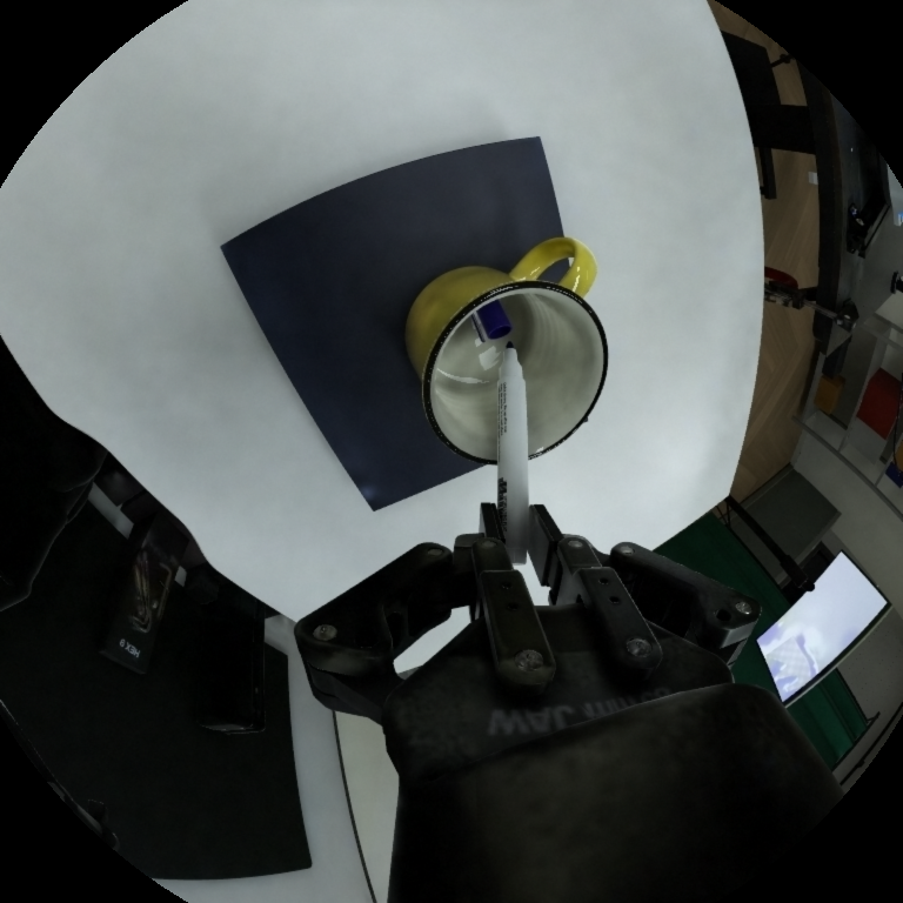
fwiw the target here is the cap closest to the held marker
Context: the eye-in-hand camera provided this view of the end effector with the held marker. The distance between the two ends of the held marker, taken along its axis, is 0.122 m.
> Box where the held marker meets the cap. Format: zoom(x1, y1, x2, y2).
zoom(450, 290, 570, 410)
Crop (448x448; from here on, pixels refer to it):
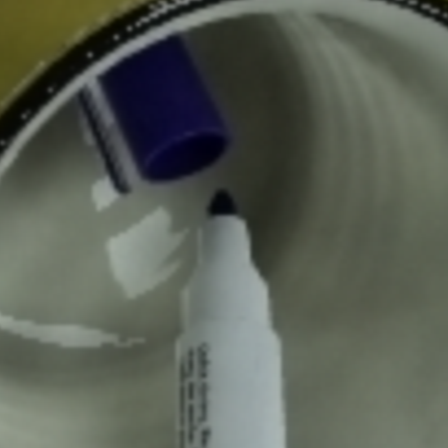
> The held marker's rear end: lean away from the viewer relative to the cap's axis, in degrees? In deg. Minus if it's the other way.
-19
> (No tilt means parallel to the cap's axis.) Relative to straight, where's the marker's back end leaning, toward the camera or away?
It's leaning toward the camera.
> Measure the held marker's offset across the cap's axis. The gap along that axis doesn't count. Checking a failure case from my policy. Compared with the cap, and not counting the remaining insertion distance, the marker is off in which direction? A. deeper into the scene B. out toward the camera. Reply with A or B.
A
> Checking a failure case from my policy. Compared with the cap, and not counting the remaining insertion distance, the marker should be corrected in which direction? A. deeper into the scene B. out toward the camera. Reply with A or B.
B
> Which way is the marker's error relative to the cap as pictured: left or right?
Right
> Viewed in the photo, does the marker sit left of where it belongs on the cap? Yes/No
No
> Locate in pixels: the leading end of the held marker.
(221, 191)
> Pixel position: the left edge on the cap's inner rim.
(147, 174)
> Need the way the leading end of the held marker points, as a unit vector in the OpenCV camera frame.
[0.05, -0.93, 0.37]
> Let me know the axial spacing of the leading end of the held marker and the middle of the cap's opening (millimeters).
5.6
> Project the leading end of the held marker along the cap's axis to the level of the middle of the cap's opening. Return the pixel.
(207, 161)
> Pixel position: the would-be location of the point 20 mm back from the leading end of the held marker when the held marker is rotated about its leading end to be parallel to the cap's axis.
(272, 304)
